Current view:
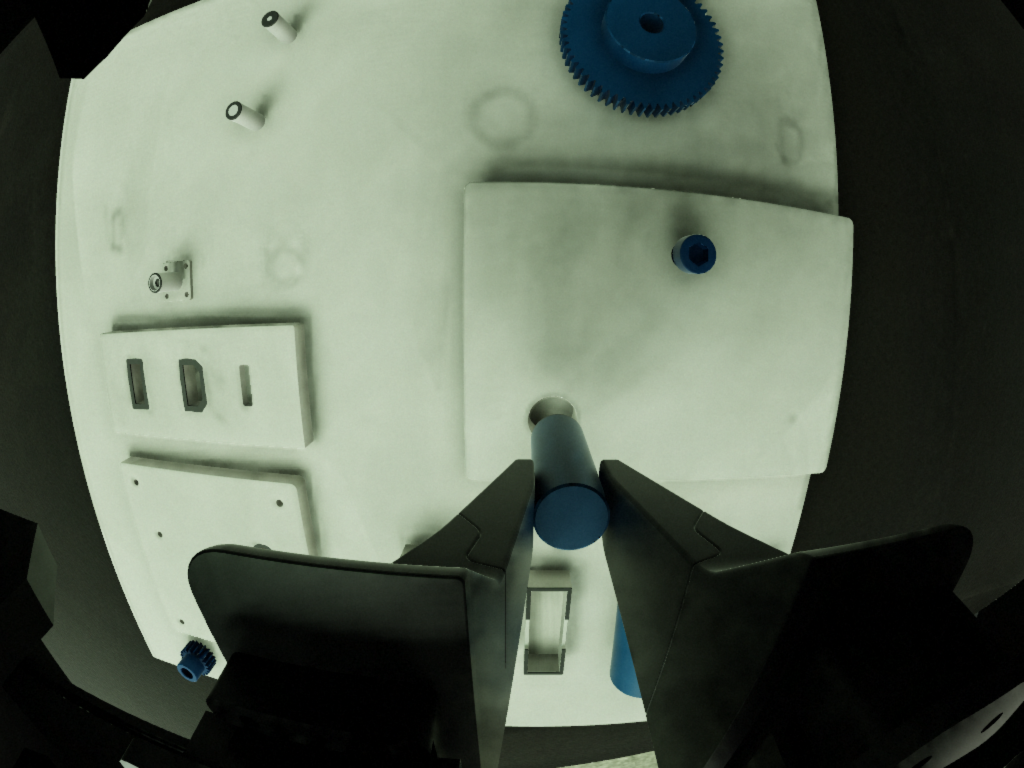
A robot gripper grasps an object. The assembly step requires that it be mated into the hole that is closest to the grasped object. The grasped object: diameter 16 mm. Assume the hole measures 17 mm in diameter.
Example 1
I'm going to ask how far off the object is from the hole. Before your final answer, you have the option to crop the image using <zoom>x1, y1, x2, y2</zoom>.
<zoom>390, 340, 590, 540</zoom>
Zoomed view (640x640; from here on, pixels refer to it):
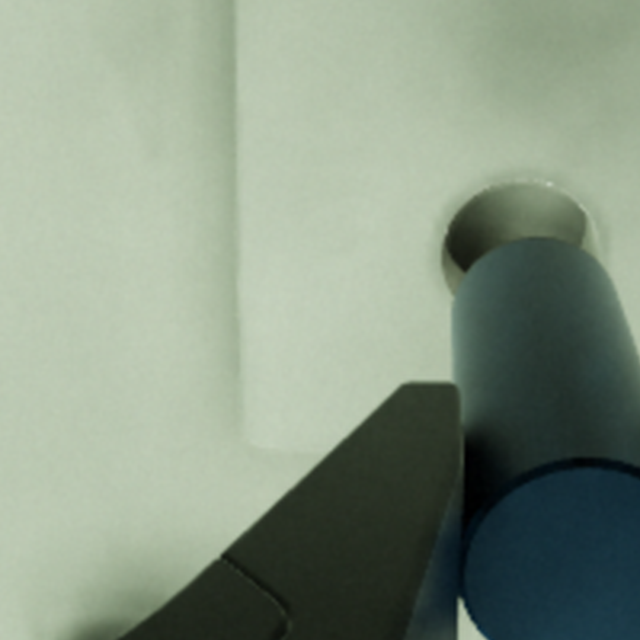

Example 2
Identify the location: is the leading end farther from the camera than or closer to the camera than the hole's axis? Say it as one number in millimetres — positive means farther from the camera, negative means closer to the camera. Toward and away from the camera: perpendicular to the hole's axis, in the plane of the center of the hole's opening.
-1.8

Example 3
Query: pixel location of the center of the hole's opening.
(521, 256)

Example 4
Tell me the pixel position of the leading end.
(535, 316)

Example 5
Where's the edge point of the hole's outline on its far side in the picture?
(535, 328)

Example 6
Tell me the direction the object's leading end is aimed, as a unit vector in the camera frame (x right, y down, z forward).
[0.03, -0.22, 0.97]

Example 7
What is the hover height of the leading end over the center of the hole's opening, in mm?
24.7

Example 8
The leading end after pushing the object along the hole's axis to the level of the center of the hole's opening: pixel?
(520, 240)

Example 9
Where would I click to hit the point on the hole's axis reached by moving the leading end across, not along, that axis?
(536, 334)
